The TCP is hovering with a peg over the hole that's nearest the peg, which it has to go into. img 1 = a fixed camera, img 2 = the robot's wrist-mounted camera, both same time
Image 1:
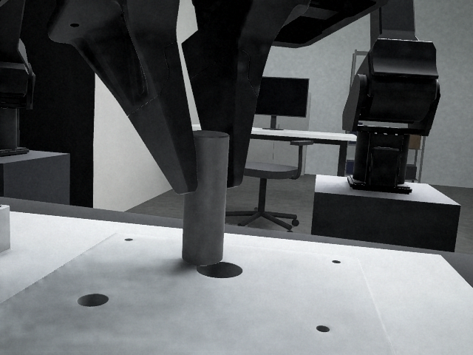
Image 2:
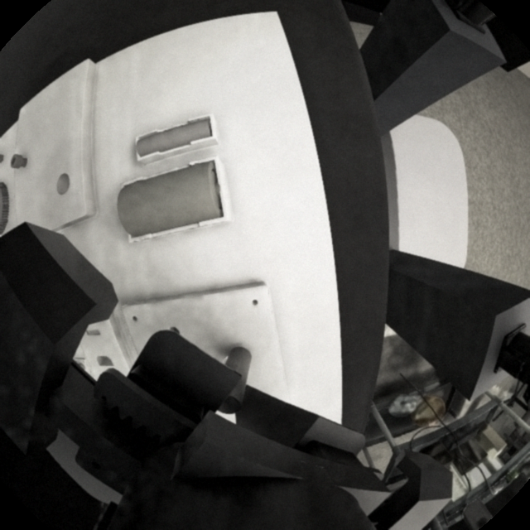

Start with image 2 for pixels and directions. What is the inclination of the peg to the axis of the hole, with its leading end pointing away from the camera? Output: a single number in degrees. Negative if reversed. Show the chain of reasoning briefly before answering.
If it were straight, the peg would be seen about 33° from end-on
It's seen about 36° from end-on
Its tail end leans 36 - 33 = 3° further from the camera, so its leading end points nearer to the camera
Answer: -3

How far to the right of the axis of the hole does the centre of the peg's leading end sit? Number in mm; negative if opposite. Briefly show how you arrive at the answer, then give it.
Leading end at (240, 355), hole at (234, 365)
Gap along the axis ≈ 1.4 mm
Pushed straight in, it lands at (240, 354)
Its miss has a component of 4.7 px to the right
Scale that way ≈ 1.4 px/mm
Offset = 4.7 / 1.4 = 3.4 mm
Answer: +3.4

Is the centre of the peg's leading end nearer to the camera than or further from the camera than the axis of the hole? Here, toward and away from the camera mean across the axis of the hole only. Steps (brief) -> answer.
Image 2: leading end at (240, 355), hole at (234, 365)
Image 1: leading end at (202, 257), hole at (219, 269)
Let g be the gap along the axis, d the offset away from image 2's camera, and s the offset to the right in image 2
s ≈ 3.3 mm
In image 2 it looks -7.3 mm out along the axis: 0.58 g + 0.81 d - 0.01 s = -7.3
In image 1 it looks 4.0 mm out along the axis: 0.94 g - 0.17 d + 0.3 s = 4.0
Solving: g = 1.4 mm, d = -10.0 mm
Answer: nearer

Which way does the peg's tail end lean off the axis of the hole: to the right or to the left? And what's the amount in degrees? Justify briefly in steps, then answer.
Leading end at (240, 355)
30 mm back along its center line: (232, 383)
If it were straight, that would be at (236, 382)
The difference has a component of 4.0 px to the left
At about 1.69 px/mm, that's 4.0 / 1.69 = 2.4 mm
Its tail end leans asin(2.4 / 30) = 5° that way, so its leading end points to the right
Answer: 5 deg left
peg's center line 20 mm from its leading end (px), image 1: (204, 209)
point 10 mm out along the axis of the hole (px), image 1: (221, 243)
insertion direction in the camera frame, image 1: [-0.06, 0.99, 0.15]
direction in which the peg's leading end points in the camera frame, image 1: [-0.06, 0.97, 0.23]
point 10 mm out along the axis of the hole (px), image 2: (232, 373)
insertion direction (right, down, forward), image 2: [-0.02, -0.18, 0.98]
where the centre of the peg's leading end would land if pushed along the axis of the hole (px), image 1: (202, 261)
